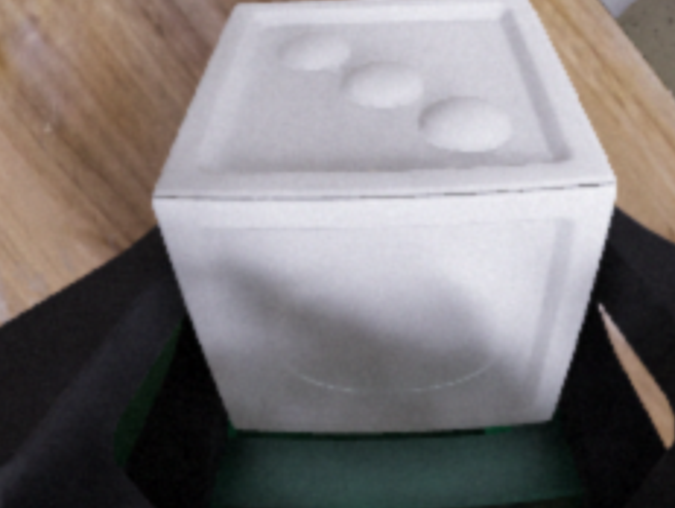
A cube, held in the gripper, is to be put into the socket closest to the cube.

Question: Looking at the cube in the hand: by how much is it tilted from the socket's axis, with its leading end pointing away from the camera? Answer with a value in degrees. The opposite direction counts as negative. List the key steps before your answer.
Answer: If it were straight, the cube would be seen about 46° from end-on
It's seen about 38° from end-on
Its rear end leans 46 - 38 = 8° nearer to the camera, so its leading end points further from the camera
Answer: +8
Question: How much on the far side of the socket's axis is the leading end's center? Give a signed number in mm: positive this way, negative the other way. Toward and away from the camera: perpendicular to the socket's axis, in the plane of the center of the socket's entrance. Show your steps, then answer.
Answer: Leading end at (390, 313), socket at (351, 327)
Gap along the axis ≈ 3.8 mm
Pushed straight in, it lands at (390, 327)
Its miss has a component of 2.4 px nearer to the camera
Scale that way ≈ 3.53 px/mm
Offset = 2.4 / 3.53 = 0.7 mm
Answer: -0.7
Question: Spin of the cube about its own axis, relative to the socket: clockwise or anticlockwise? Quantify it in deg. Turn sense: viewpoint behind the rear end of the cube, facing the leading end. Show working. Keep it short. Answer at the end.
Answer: Across its leading end, its midline runs from (252, 313) to (528, 305)
Matched to the socket, that would run from (252, 313) to (528, 305)
So it's rolled about 0°
Answer: 0°
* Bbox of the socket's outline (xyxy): [182, 237, 514, 432]
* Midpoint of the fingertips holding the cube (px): (386, 193)
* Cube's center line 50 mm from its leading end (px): (382, 92)
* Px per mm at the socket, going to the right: 5.2
